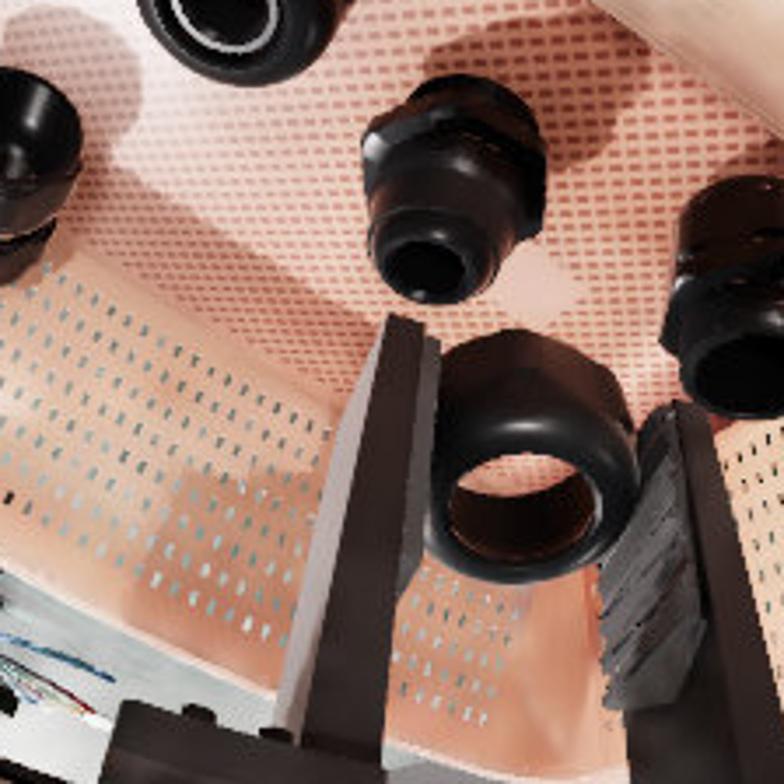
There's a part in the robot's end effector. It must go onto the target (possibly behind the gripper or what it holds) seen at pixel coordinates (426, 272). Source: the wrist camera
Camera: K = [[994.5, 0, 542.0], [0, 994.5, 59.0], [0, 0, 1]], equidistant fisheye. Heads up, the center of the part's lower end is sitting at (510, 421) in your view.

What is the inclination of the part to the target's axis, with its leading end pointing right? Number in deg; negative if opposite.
-8
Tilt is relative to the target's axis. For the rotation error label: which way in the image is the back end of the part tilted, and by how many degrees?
Right, 8°
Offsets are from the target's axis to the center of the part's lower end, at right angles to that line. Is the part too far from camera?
Yes
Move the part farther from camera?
No
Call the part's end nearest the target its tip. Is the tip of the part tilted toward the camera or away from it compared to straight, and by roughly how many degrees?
Away from the camera, 23°
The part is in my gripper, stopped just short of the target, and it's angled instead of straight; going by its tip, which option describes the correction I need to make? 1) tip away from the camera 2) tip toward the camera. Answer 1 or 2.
2
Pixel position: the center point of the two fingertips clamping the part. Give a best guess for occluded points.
(521, 424)
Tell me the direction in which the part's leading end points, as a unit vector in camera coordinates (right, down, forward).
[-0.10, -0.23, 0.97]
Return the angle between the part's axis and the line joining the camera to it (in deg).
34
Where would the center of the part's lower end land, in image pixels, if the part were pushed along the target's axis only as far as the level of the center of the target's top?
(531, 307)
